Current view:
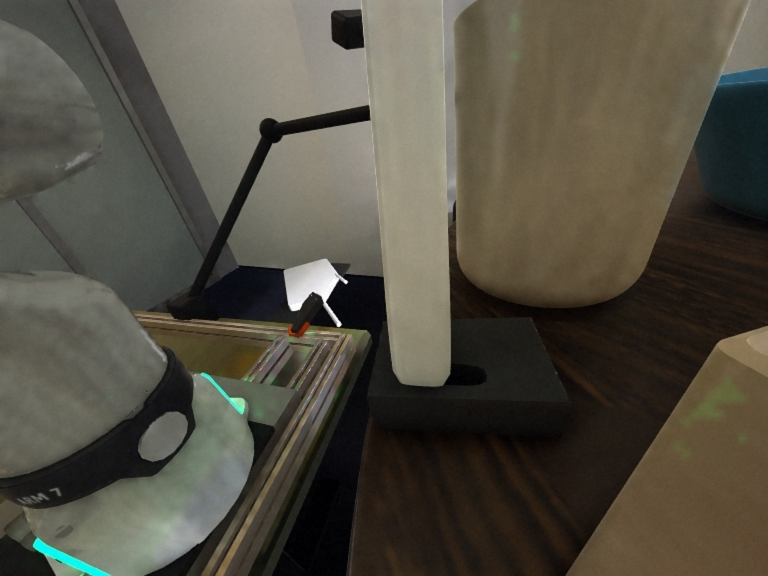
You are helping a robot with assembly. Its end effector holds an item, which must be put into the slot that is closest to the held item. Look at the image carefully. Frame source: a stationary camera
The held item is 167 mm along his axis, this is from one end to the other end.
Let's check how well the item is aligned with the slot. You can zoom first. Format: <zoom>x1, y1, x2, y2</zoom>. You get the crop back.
<zoom>320, 210, 600, 490</zoom>
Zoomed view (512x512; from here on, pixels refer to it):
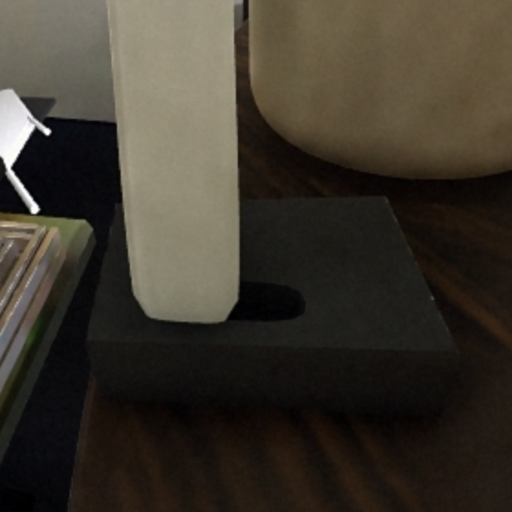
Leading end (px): [185, 314]
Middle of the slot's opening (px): [236, 299]
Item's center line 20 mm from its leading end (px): [180, 216]
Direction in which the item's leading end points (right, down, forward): [0.11, 0.81, 0.57]
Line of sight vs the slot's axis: 40.3°
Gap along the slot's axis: 1 mm
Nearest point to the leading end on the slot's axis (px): [236, 293]
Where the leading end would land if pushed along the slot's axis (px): [186, 320]
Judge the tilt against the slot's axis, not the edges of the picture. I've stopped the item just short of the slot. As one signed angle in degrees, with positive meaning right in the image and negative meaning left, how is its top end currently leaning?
2.4°
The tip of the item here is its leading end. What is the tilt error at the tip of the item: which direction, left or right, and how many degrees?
Left, 2.4°
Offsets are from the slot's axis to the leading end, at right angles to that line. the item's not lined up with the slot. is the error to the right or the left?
to the left
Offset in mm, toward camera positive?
4 mm
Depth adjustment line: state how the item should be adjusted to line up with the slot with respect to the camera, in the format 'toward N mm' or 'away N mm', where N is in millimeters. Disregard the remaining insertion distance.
away 4 mm
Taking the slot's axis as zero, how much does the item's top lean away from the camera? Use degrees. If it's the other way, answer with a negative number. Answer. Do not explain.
-3.2
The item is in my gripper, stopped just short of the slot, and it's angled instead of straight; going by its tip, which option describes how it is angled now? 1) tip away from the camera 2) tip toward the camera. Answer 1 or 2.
1
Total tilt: 4.0°
